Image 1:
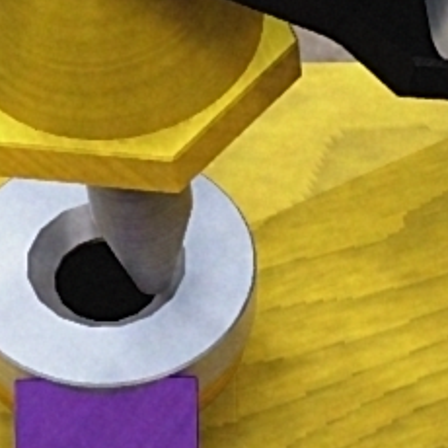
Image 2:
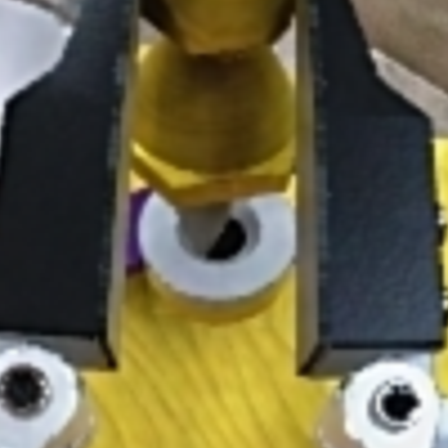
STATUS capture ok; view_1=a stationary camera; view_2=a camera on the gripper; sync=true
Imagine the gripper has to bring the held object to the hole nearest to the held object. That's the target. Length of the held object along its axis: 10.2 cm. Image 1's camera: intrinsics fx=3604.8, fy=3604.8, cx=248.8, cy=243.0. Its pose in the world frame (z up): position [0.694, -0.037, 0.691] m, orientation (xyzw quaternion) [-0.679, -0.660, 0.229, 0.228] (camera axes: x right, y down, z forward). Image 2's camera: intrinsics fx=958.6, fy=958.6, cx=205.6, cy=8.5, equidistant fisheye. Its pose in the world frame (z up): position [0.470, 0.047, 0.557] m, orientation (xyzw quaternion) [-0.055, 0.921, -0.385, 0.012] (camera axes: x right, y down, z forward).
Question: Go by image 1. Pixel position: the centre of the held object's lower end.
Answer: (154, 280)

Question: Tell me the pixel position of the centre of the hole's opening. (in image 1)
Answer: (106, 263)

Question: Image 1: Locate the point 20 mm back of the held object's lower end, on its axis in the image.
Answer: (133, 151)

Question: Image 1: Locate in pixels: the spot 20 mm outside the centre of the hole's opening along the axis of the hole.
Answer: (97, 136)

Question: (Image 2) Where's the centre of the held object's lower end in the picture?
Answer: (200, 247)

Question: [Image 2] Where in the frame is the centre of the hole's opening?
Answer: (218, 229)

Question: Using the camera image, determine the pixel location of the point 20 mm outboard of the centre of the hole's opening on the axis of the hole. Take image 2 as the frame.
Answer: (222, 166)

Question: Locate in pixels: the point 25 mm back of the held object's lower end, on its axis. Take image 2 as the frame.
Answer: (206, 159)

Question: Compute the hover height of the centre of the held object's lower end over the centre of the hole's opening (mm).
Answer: 1

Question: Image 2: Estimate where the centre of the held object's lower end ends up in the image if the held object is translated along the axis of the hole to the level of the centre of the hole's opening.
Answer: (200, 249)

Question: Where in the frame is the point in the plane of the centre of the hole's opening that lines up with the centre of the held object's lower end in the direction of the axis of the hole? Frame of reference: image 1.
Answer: (154, 284)

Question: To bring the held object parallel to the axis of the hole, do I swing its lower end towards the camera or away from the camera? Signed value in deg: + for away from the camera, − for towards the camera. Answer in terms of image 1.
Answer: 1

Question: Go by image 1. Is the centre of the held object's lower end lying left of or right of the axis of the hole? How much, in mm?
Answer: 5 mm right

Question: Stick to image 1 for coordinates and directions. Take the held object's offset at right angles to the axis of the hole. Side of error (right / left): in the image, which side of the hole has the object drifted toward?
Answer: Right

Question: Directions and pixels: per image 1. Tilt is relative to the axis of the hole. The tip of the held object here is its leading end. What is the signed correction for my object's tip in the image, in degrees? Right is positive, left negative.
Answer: -4°

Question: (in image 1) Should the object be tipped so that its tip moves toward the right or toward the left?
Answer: Its tip should move toward the left.

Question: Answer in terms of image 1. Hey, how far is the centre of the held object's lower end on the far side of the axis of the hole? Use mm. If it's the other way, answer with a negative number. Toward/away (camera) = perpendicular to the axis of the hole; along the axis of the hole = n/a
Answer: -3

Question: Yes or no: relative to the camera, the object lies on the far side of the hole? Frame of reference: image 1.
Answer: No
